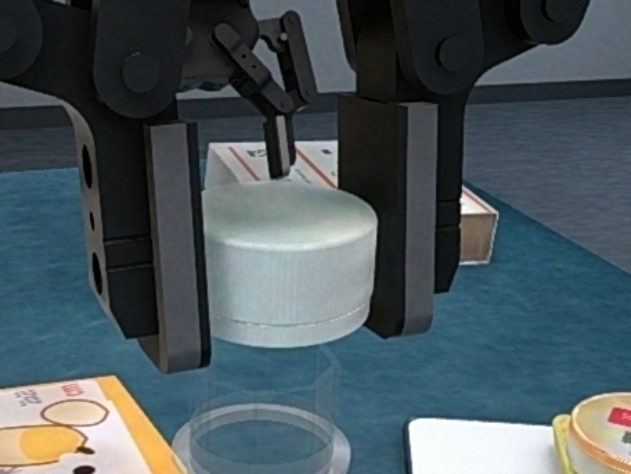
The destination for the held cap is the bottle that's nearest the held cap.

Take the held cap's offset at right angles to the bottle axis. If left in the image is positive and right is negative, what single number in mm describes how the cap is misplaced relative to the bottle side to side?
-1.4 mm
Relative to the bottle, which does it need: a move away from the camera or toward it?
away
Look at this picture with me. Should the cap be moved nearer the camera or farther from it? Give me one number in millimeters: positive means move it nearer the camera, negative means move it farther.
-2.6 mm
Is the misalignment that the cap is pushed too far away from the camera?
No
